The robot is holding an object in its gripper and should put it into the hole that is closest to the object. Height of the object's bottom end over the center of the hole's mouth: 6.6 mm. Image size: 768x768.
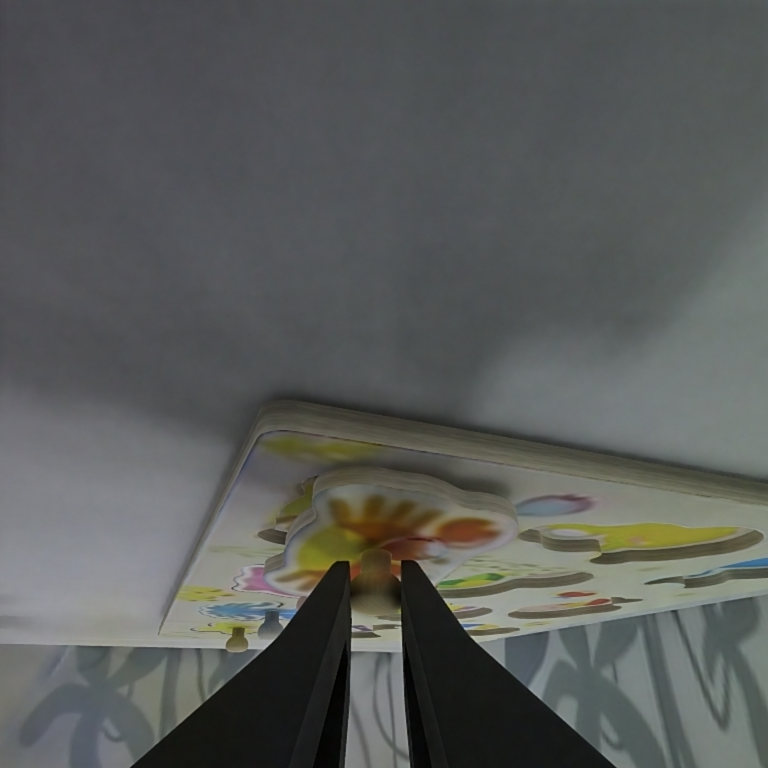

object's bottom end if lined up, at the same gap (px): (368,549)
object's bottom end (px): (382,542)

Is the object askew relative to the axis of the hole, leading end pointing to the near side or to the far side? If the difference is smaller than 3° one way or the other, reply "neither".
far side

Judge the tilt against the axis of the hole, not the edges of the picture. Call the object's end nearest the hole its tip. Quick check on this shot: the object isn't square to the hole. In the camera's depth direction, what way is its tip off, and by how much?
Away from the camera, 11°
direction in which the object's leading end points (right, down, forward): [0.00, -0.75, 0.66]

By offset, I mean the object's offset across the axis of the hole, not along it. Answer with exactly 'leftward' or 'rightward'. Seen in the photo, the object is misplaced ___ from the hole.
rightward

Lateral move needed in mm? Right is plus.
-3.0 mm
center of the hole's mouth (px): (368,521)

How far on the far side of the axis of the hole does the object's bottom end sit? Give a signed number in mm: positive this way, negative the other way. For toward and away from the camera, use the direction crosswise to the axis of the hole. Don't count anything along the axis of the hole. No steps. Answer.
-6.6

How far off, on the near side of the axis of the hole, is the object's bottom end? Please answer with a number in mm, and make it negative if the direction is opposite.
6.6
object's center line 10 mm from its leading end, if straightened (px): (382,589)

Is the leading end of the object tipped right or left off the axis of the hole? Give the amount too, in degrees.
right, 1°
